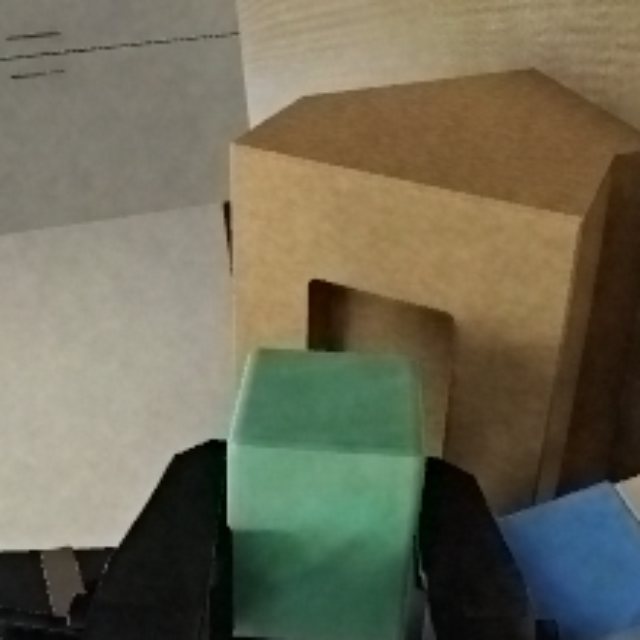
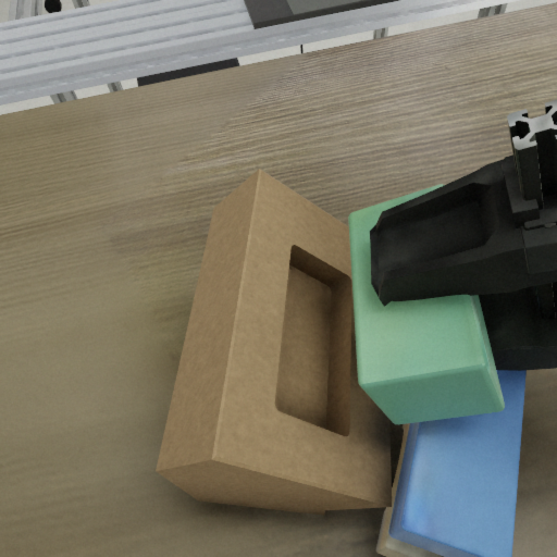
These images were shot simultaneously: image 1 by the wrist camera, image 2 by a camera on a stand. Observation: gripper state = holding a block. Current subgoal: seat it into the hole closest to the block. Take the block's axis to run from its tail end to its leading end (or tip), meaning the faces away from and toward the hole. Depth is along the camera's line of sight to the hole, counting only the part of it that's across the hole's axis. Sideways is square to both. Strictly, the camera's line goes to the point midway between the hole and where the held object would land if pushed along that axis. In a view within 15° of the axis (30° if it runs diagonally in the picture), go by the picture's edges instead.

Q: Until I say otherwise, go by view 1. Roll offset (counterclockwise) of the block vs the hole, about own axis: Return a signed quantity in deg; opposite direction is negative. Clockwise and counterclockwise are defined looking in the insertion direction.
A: 0

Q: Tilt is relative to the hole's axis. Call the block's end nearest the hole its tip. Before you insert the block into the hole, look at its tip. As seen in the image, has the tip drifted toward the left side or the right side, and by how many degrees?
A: The left side, 18 degrees

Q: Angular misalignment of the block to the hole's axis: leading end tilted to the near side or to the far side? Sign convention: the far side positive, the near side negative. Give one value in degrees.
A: 14

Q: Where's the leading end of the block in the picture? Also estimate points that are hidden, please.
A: (327, 483)

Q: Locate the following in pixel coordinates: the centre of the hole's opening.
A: (373, 419)

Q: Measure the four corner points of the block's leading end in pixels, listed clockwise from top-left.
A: (248, 342), (421, 353), (394, 598), (247, 588)

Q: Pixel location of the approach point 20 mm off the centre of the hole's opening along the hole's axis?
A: (330, 478)

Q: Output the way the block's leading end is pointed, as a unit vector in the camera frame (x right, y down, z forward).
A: [0.02, -0.28, 0.96]

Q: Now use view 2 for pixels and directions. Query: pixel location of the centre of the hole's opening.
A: (318, 335)

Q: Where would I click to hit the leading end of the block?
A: (368, 314)

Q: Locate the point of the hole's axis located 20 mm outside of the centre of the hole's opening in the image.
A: (364, 316)

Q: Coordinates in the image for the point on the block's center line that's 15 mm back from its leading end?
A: (419, 302)

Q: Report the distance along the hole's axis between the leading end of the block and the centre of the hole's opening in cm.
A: 2.2 cm

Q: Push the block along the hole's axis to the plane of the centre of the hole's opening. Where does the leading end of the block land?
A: (319, 334)

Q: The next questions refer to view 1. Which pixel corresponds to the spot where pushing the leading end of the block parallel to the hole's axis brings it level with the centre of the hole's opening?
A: (373, 419)

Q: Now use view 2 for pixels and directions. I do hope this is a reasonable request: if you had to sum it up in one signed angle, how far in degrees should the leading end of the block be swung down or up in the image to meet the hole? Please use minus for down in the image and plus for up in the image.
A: -10°

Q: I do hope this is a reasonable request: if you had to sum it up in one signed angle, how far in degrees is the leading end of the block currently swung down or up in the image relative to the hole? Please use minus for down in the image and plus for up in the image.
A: +10°

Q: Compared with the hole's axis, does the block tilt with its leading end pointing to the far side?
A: No

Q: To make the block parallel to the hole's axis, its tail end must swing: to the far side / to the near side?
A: Near side
